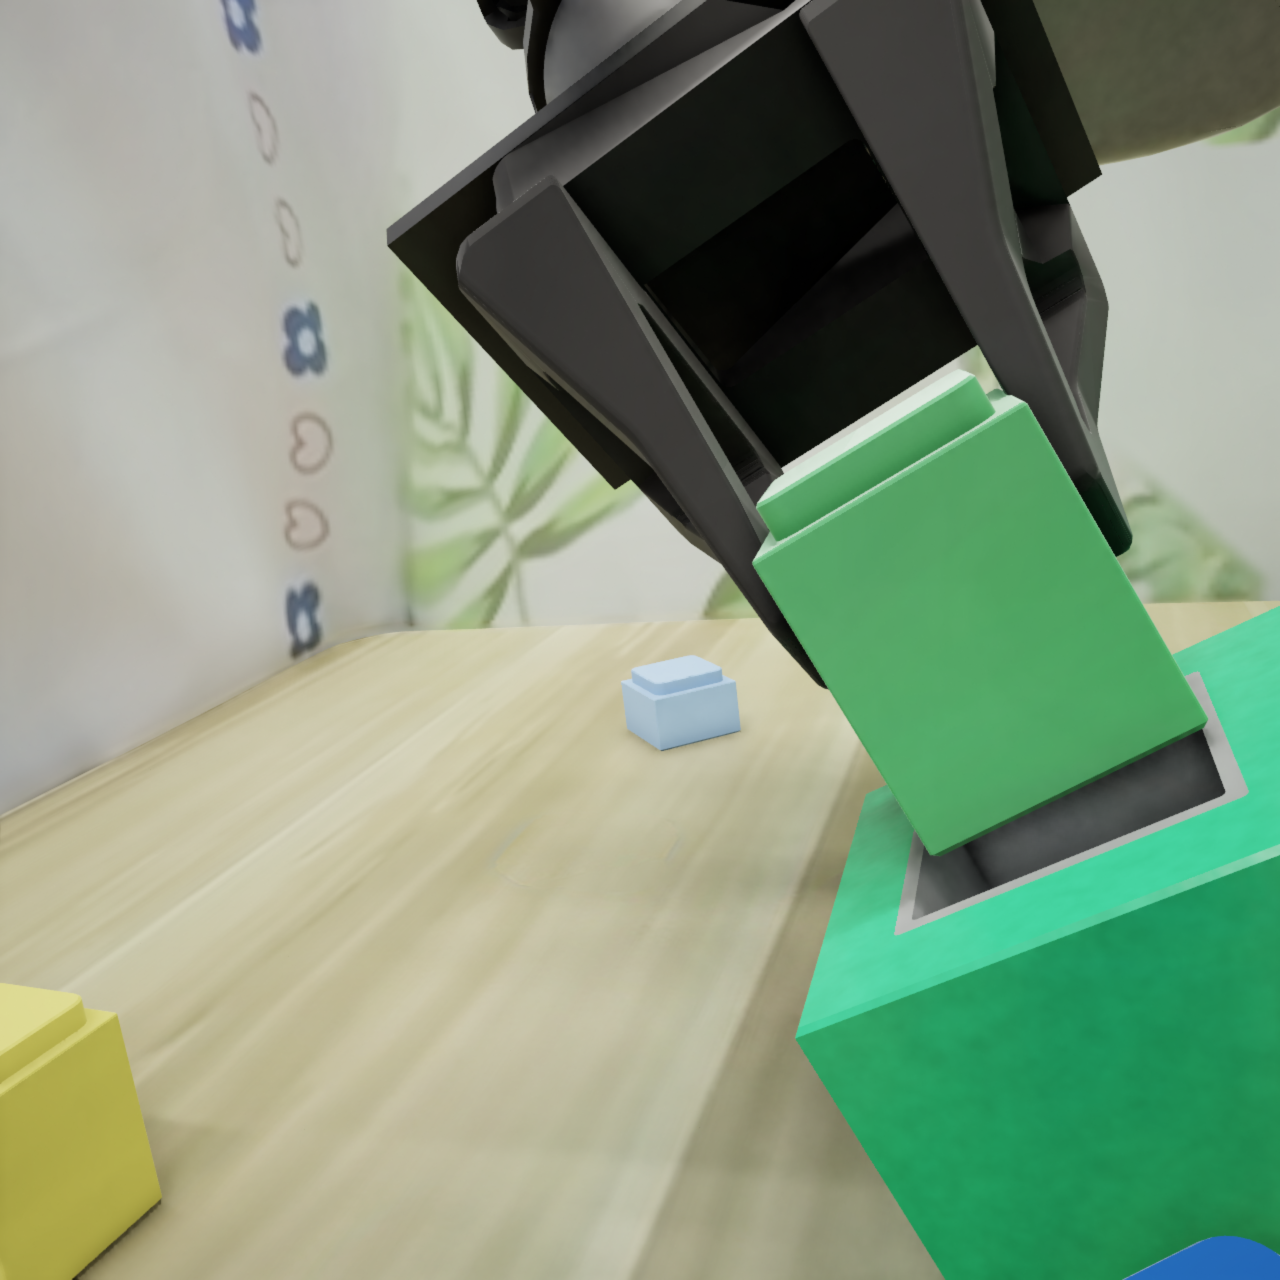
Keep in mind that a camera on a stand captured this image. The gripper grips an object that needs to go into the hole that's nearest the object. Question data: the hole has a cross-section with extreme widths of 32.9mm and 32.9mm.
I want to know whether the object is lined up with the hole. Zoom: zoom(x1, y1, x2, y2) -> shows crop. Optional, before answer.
zoom(560, 460, 1280, 1180)
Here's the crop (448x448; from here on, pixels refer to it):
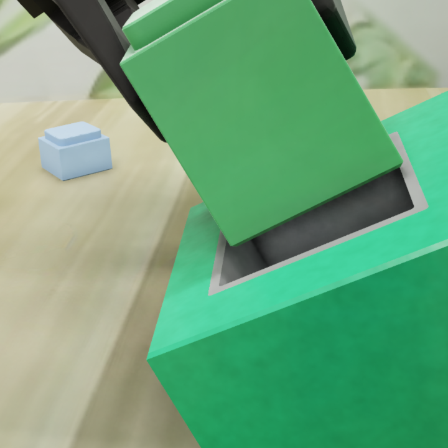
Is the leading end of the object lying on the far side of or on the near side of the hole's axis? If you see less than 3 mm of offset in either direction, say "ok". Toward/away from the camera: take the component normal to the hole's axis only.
far side
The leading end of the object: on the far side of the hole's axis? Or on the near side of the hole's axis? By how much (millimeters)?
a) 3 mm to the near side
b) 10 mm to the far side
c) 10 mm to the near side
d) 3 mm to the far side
b
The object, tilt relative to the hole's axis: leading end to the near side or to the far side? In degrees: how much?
0 degrees
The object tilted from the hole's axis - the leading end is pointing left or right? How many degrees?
right, 1 degree
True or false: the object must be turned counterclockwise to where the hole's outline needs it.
False
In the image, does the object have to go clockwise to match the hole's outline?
Yes.
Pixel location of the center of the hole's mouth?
(309, 207)
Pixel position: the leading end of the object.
(304, 179)
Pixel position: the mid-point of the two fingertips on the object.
(245, 83)
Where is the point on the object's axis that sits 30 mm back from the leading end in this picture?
(224, 44)
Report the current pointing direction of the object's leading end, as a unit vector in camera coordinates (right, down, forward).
[0.53, 0.84, 0.10]
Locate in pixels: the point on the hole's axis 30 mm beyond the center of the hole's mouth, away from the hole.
(224, 63)
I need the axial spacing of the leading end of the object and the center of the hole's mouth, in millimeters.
2 mm
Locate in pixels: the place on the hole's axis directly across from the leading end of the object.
(304, 200)
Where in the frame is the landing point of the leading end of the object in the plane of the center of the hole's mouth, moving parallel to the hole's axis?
(308, 186)
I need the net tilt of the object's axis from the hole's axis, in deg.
1 degree
